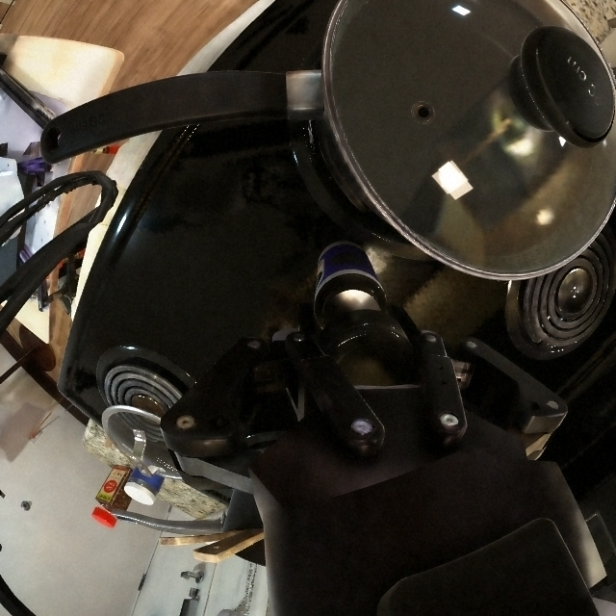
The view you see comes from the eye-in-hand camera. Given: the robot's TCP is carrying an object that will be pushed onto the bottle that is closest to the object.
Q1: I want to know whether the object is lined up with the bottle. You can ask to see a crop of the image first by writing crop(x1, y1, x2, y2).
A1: crop(250, 250, 420, 420)
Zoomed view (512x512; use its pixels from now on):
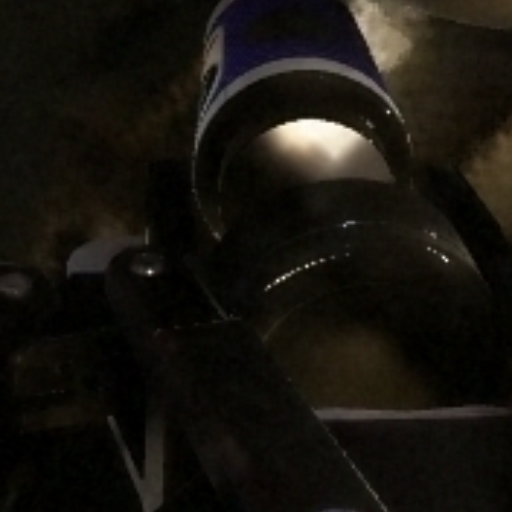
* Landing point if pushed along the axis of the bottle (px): [317, 203]

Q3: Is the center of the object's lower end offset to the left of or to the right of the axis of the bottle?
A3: Right

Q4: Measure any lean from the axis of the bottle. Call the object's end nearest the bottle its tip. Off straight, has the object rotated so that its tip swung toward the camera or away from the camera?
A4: Toward the camera

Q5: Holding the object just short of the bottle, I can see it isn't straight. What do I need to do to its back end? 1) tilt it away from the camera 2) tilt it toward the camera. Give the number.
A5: 2
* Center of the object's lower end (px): [333, 301]
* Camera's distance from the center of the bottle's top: 17.4 cm
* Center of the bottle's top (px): [308, 203]
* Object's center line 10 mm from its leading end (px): [345, 339]
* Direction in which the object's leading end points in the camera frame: [-0.04, -0.45, 0.89]
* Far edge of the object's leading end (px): [347, 404]
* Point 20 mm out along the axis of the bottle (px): [316, 256]
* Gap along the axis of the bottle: 34.0 mm

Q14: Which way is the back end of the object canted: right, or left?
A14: It's canted right.
